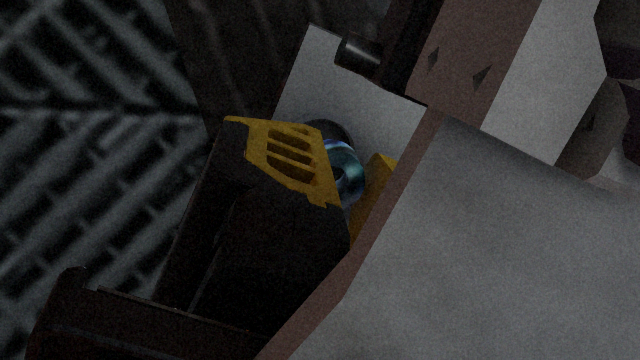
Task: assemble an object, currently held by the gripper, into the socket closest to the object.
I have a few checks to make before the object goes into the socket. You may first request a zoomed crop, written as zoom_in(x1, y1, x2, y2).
zoom_in(240, 100, 380, 240)
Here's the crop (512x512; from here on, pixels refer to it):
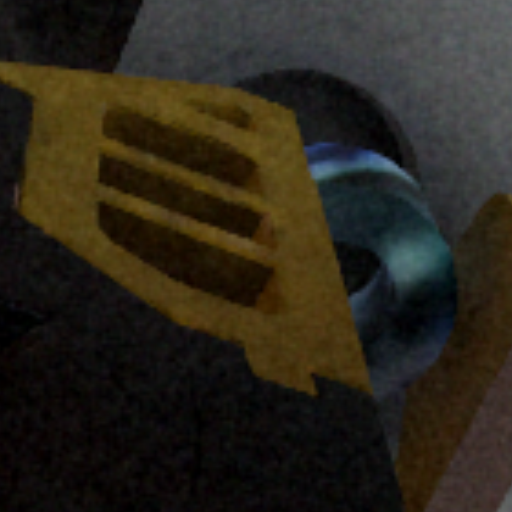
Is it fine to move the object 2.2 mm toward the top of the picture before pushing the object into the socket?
Not yet. Tilt the object's back end 4.6° right and 10.2° toward the top of the picture, pivoting on its leading end. Then make that move, and guide it straight in.
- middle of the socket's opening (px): [294, 200]
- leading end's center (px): [327, 248]
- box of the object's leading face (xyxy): [217, 141, 437, 351]
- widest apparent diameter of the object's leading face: 223 px
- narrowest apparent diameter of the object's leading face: 210 px
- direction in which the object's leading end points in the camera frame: [-0.06, -0.31, 0.95]
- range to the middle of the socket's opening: 20.2 cm
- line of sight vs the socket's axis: 9.7°
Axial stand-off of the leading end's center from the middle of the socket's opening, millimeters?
Hard to tell when looking along the axis: probably 12 to 33 mm. A side view would help.
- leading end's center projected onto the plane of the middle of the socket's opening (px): [296, 224]
